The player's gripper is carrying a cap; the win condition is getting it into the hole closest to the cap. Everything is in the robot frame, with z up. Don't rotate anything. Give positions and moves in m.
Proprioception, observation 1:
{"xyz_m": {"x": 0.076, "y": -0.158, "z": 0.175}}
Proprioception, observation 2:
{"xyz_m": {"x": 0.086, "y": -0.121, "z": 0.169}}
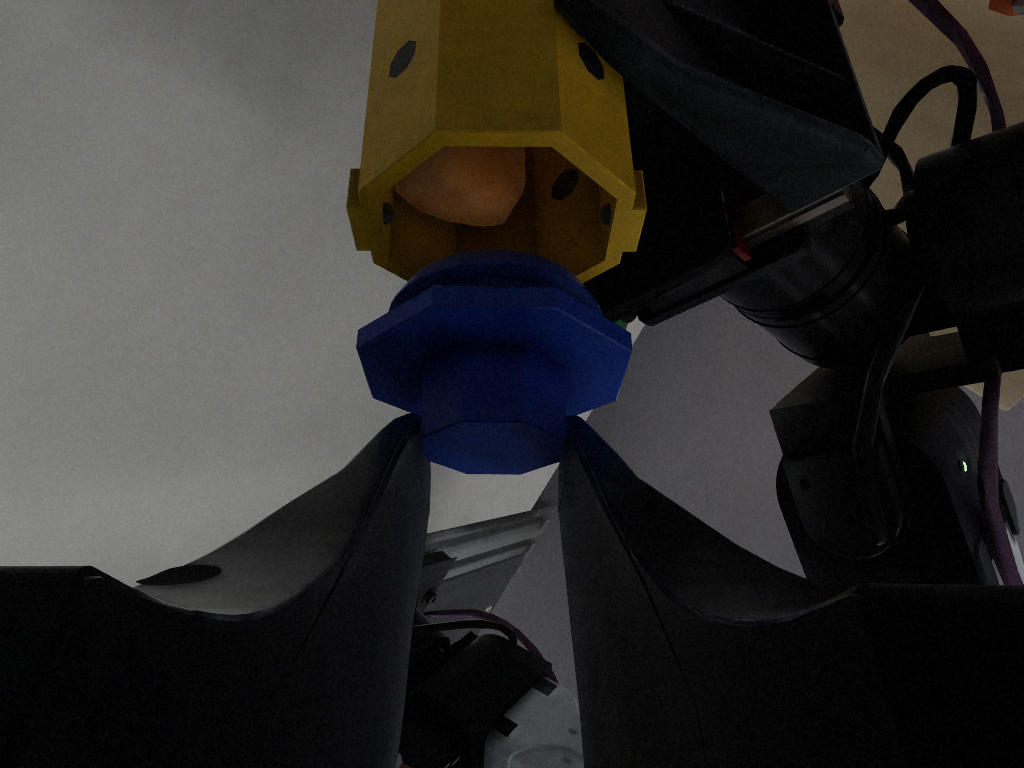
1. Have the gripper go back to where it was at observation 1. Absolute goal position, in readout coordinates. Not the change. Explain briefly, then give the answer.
Now at {"x": 0.086, "y": -0.121, "z": 0.169}
Move by {"x": -0.010, "y": -0.037, "z": 0.006}
x: 0.086 - 0.010 = 0.076
y: -0.121 - 0.037 = -0.158
z: 0.169 + 0.006 = 0.175
Final answer: {"x": 0.076, "y": -0.158, "z": 0.175}
